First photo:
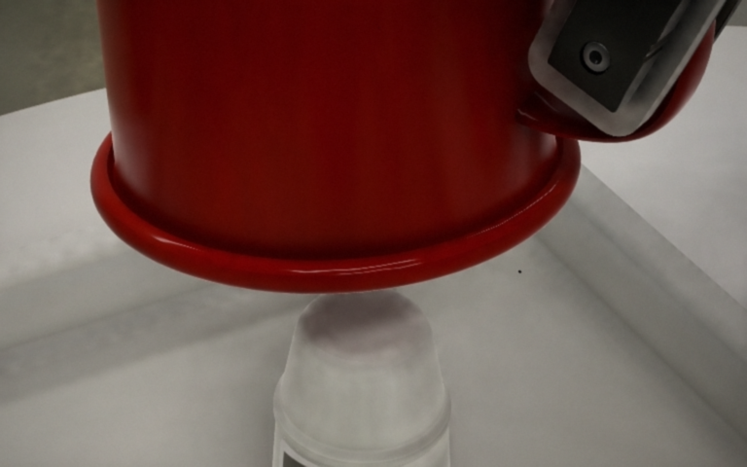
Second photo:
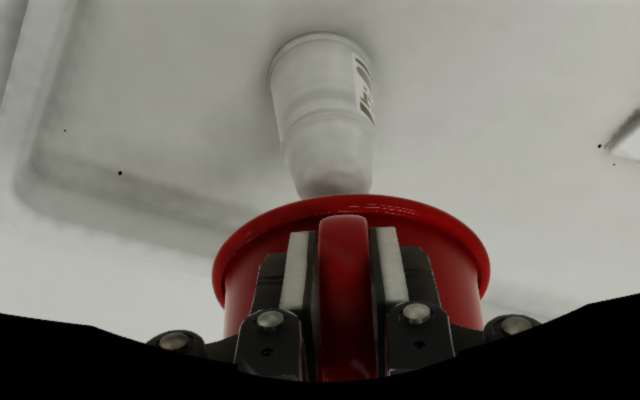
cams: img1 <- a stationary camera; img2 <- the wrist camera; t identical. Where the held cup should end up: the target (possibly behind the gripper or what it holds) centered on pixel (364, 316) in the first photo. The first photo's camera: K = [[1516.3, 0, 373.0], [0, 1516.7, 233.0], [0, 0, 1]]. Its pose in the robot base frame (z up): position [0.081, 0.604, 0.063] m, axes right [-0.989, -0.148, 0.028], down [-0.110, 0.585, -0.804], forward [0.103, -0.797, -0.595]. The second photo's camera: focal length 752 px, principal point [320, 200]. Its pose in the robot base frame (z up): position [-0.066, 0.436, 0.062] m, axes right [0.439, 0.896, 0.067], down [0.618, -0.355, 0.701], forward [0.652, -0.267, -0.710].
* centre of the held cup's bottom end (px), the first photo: [337, 170]
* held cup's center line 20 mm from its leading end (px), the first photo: [331, 73]
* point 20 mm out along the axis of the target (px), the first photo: [367, 237]
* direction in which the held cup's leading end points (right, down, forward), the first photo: [0.04, 0.86, 0.50]
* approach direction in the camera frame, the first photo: [-0.03, 0.80, 0.59]
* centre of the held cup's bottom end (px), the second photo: [349, 275]
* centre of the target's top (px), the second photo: [334, 191]
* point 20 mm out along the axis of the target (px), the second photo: [339, 232]
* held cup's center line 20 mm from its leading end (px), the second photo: [352, 328]
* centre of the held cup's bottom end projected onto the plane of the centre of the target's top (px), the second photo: [340, 202]
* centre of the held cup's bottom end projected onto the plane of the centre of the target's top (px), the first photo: [334, 311]
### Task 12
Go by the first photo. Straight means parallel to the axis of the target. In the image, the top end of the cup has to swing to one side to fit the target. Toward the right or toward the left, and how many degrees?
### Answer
Toward the right, 4°
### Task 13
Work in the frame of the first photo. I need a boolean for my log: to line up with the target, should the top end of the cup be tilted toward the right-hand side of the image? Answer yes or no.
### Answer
yes
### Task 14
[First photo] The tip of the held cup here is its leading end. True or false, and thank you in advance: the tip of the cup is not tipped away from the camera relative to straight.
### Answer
True
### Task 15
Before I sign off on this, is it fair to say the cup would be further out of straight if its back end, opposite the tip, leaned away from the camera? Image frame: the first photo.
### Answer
Yes
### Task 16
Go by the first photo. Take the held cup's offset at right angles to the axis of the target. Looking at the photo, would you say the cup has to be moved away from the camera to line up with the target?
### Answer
No
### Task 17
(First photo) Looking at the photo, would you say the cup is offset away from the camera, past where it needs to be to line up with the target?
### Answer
Yes
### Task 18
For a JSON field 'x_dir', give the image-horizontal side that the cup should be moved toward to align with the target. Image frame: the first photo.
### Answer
right
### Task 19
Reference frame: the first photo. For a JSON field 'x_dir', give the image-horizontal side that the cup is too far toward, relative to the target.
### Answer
left
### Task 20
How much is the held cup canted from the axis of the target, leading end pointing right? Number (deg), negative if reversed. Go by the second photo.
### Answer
+4
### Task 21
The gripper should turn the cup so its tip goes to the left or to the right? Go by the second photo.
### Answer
So the tip goes to the left.
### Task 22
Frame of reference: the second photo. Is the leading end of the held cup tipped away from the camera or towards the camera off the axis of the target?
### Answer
towards
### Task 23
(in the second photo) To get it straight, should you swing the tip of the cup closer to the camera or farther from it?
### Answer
farther
